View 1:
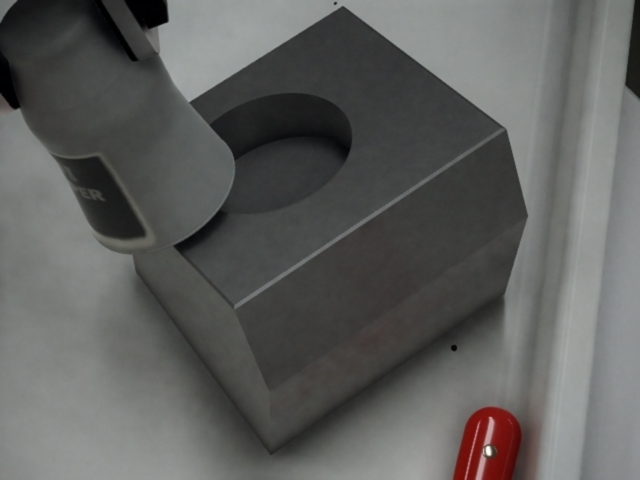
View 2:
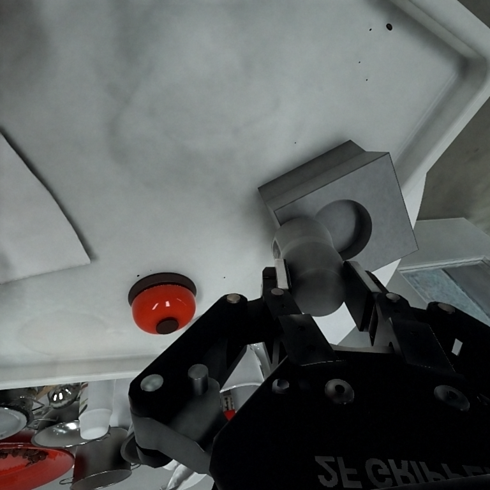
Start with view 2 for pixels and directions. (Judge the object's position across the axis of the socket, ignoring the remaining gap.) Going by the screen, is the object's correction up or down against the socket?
The correction is up on the screen.
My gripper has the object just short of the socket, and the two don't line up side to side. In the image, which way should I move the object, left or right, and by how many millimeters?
Right, 30.7 mm
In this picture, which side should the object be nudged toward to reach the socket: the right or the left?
It should be nudged toward the right.
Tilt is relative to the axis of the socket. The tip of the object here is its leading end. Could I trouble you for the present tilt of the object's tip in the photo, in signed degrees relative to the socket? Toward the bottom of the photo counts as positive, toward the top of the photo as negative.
-2°
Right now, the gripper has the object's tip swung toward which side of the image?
Right
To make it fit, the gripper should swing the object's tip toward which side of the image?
Left
